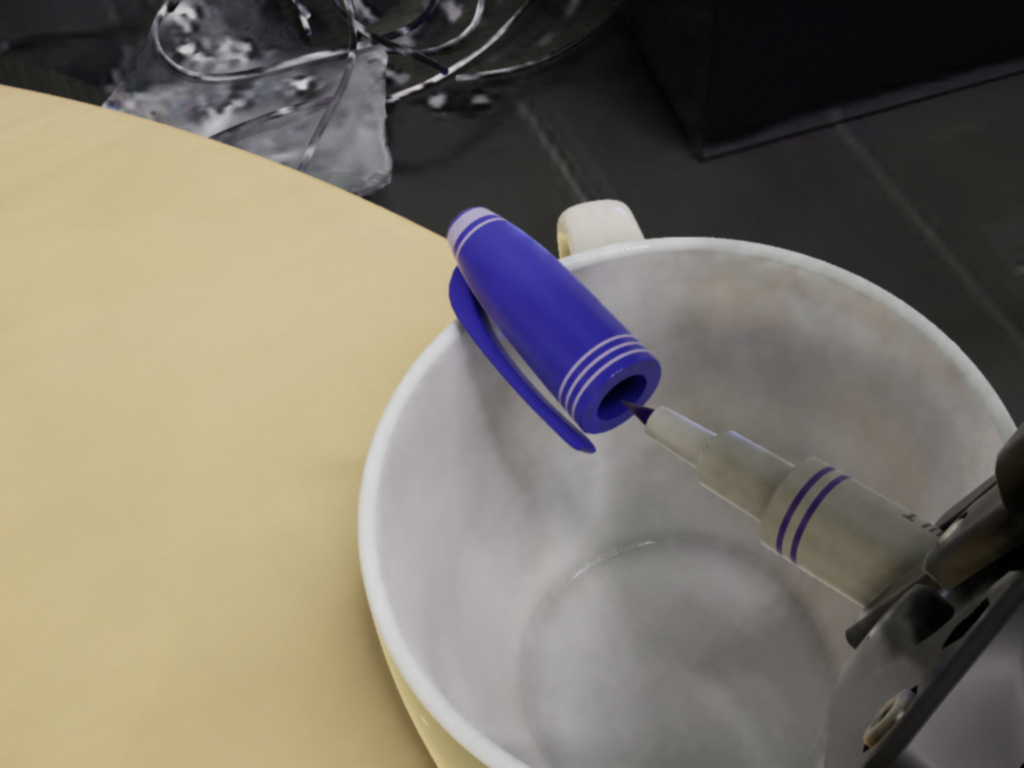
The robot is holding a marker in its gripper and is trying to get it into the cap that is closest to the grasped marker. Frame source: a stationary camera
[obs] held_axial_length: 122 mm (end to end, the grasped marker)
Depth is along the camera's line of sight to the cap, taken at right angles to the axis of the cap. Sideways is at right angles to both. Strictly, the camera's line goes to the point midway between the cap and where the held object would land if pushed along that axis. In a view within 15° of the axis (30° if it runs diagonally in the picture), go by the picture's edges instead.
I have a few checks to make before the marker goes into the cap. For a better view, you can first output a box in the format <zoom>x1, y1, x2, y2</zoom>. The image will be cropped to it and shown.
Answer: <zoom>520, 280, 780, 540</zoom>
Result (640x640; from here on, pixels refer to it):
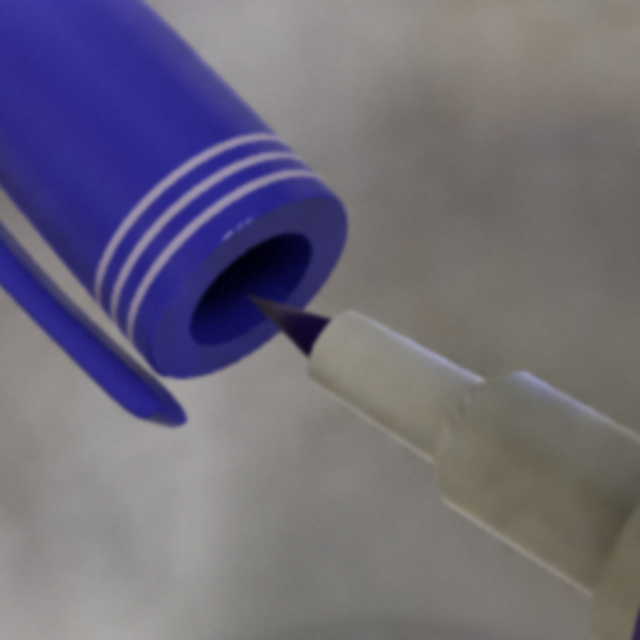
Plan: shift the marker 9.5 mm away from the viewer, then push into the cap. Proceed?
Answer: No. Swing the marker's tail end 15° to the left and 4° away from the viewer, pivoting on its leading end. Then make that move, and slide it straight in.
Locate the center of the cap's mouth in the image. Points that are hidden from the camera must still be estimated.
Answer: (251, 289)
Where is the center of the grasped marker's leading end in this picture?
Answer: (244, 293)
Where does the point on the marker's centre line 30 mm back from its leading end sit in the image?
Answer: (600, 506)
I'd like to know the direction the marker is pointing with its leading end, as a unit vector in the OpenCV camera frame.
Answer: [-0.71, -0.45, 0.54]
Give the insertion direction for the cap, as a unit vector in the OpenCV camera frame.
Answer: [-0.57, -0.67, 0.48]
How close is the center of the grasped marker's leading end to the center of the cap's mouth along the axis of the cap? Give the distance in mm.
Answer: 4.3 mm
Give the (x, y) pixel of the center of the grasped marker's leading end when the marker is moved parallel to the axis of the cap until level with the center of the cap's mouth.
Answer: (206, 251)
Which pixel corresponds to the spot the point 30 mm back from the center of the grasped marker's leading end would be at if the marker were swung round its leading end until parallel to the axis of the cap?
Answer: (527, 607)
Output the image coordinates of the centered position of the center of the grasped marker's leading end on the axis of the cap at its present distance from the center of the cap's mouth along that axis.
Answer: (288, 330)
